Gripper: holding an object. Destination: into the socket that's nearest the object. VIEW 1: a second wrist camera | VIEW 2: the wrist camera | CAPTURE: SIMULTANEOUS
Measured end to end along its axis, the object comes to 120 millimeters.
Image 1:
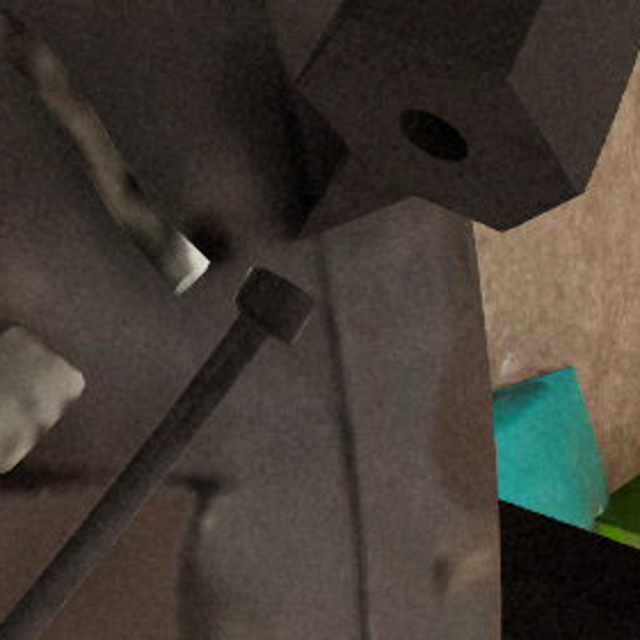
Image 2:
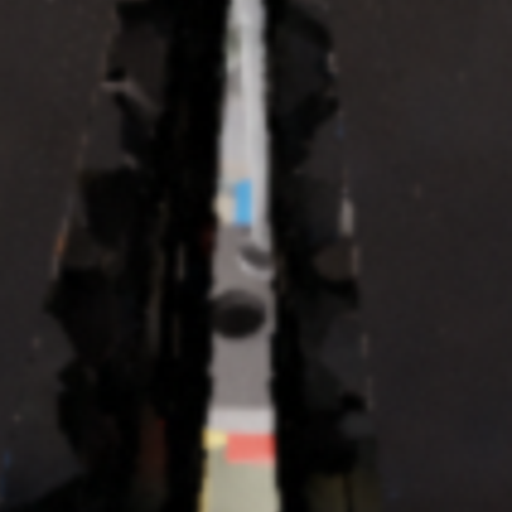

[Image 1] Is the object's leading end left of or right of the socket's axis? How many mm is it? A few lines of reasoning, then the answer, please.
Leading end at (286, 283), socket at (432, 136)
Gap along the axis ≈ 23.4 mm
Pushed straight in, it lands at (387, 103)
Its miss has a component of 55.1 px left
Scale that way ≈ 9.34 px/mm
Offset = 55.1 / 9.34 = 5.9 mm
Answer: left, 5.9 mm

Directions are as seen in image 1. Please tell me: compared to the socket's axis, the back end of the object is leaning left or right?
left

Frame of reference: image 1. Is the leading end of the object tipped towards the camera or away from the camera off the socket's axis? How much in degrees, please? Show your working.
If it were straight, the object would be seen about 72° from end-on
It's seen about 78° from end-on
Its back end leans 78 - 72 = 6° away from the camera, so its leading end points towards the camera
Answer: towards, 6°
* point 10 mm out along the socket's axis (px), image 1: (393, 210)
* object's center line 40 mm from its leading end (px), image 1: (43, 610)
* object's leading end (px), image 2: (269, 256)
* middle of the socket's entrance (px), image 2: (236, 314)
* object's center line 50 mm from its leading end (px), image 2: (256, 77)
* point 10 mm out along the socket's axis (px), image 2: (232, 298)
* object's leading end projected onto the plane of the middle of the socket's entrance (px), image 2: (274, 296)
